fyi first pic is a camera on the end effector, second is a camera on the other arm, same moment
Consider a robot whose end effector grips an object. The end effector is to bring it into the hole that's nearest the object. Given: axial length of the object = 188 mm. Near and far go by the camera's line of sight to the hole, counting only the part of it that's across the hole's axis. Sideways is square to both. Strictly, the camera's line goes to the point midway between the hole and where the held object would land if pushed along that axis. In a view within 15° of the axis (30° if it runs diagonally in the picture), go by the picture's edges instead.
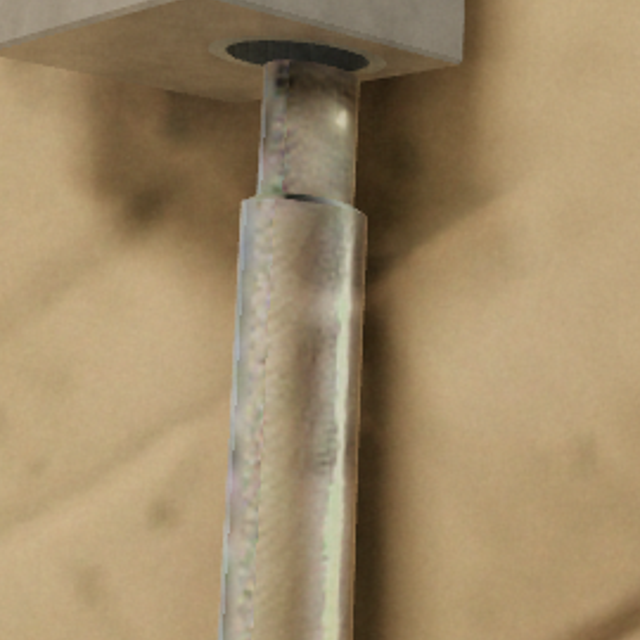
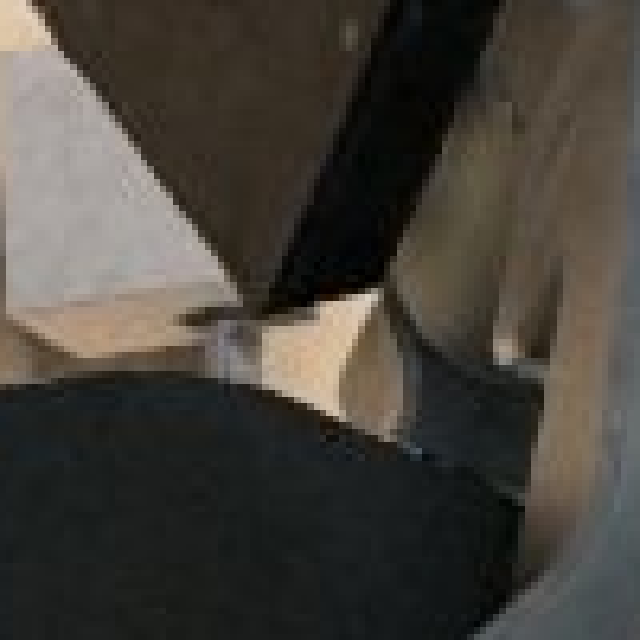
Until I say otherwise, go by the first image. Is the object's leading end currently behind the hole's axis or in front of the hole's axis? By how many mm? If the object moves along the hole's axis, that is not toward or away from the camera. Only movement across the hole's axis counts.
0.2 mm in front

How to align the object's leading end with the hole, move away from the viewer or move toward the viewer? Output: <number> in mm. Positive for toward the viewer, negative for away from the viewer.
-0.2

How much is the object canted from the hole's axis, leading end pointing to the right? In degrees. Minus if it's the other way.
0.8

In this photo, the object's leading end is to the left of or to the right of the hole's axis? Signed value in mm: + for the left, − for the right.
-1.6

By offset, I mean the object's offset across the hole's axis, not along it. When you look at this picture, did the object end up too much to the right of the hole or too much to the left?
right

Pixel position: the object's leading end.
x=312, y=71

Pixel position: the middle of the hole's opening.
x=298, y=57

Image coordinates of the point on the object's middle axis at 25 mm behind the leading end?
x=302, y=285

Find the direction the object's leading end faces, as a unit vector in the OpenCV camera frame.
[0.04, -1.00, 0.06]

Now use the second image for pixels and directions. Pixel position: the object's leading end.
x=235, y=328

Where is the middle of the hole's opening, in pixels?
x=225, y=317

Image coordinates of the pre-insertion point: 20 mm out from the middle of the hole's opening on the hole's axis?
x=228, y=446

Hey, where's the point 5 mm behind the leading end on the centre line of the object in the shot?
x=236, y=359

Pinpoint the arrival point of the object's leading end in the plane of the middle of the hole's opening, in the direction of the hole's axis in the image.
x=234, y=317

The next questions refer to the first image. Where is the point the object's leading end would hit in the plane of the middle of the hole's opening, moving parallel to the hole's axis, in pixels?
x=313, y=57

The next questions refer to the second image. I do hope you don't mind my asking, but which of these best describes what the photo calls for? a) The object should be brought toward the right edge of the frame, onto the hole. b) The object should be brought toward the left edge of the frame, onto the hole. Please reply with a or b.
b

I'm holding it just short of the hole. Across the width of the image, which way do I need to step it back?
To the left.
